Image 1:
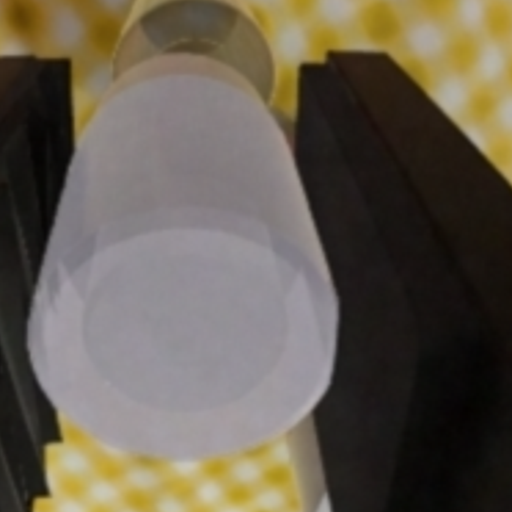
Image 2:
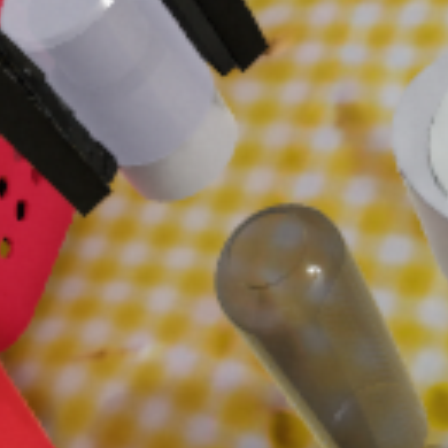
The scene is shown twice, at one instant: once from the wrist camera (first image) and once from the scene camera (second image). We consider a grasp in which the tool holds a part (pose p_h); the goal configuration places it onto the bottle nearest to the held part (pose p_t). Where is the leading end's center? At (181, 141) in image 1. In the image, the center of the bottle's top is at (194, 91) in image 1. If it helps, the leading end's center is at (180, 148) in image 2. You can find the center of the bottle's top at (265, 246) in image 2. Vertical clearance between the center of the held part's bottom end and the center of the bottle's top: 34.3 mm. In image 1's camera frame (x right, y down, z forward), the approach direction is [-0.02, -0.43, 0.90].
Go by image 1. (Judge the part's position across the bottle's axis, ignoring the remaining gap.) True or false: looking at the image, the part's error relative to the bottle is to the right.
False
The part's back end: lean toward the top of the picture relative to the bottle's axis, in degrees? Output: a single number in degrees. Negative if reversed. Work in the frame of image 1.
-2.4
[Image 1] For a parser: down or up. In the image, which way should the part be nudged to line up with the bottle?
down
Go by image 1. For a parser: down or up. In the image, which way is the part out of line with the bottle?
up
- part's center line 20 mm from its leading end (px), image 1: (182, 210)
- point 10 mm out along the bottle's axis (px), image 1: (196, 107)
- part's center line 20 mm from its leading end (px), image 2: (132, 81)
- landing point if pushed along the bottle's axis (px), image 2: (250, 247)
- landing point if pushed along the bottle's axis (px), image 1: (180, 77)
